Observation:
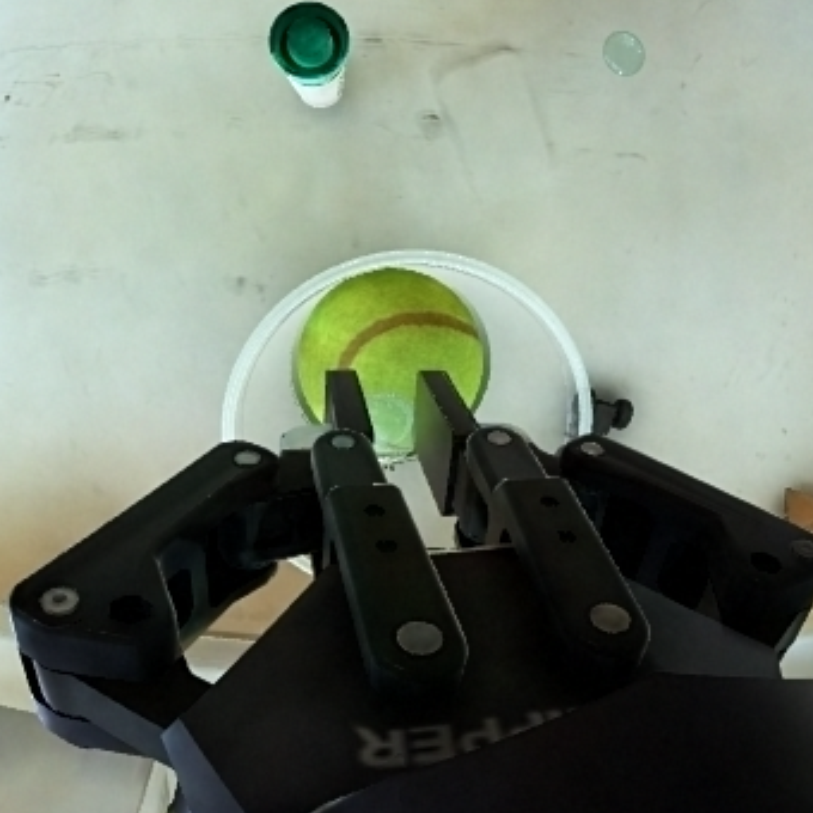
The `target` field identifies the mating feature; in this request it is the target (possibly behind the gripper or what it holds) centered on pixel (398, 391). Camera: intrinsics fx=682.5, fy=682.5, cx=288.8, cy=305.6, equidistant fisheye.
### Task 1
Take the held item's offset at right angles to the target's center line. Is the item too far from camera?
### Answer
No
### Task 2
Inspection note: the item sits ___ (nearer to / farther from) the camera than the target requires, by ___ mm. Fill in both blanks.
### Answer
Nearer to, 2.8 mm
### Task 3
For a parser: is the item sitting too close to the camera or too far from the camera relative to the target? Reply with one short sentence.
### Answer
It is too close to the camera.
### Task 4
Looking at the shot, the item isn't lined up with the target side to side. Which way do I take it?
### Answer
Right
